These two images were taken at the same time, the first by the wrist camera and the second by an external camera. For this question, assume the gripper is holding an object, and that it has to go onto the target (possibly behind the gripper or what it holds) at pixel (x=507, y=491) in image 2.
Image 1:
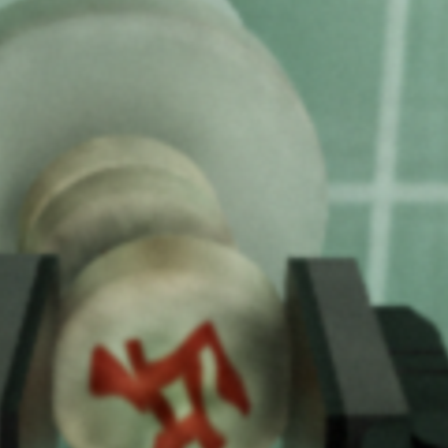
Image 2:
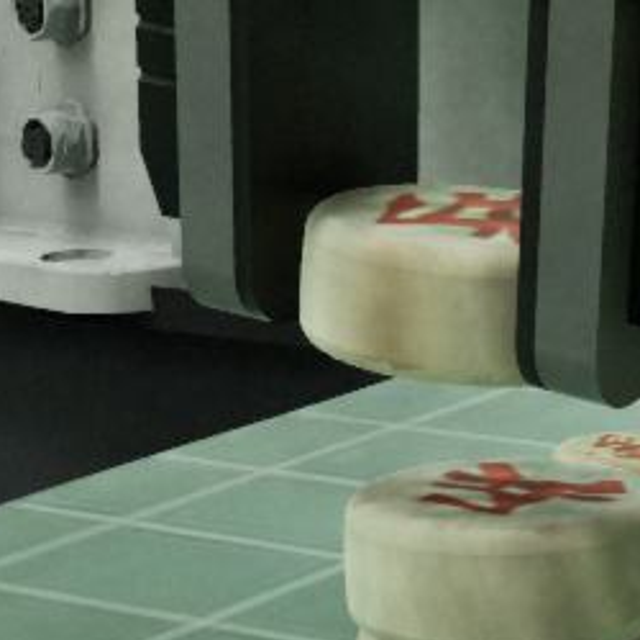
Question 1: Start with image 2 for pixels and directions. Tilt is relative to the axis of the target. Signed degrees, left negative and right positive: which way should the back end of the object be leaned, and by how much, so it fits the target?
-5.8°
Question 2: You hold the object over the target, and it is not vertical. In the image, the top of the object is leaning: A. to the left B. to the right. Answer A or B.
B
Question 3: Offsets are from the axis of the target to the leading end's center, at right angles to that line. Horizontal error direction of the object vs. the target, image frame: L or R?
L
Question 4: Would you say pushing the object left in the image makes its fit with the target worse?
Yes
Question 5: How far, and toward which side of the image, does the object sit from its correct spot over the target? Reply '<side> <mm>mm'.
left 3.1mm
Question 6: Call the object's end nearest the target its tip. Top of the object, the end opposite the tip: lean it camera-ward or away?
Away
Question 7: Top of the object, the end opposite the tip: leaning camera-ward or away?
Camera-ward
